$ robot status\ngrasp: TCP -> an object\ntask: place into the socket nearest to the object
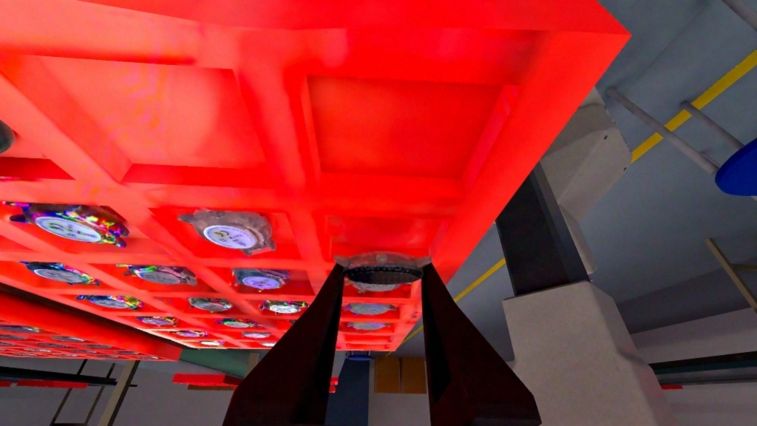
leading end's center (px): [383, 258]
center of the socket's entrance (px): [383, 242]
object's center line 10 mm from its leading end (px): [382, 276]
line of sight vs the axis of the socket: 62°
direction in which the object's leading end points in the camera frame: [0.02, -0.92, 0.40]
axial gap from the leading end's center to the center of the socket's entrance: 13.0 mm
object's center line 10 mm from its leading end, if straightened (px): [383, 275]
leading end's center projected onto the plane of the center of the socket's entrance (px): [383, 237]
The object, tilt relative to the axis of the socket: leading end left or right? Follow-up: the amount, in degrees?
0°
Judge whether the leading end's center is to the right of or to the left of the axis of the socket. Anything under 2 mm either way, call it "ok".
ok
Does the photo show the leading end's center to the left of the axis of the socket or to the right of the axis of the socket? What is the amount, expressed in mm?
left, 0.4 mm
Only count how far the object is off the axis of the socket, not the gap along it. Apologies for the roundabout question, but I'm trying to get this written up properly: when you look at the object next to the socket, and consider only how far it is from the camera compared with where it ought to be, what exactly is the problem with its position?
It's too close to the camera
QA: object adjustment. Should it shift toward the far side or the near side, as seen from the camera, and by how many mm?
Far side, 6.2 mm
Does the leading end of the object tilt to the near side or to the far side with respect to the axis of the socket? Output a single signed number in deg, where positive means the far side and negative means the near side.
-10
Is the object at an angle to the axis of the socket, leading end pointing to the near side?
yes
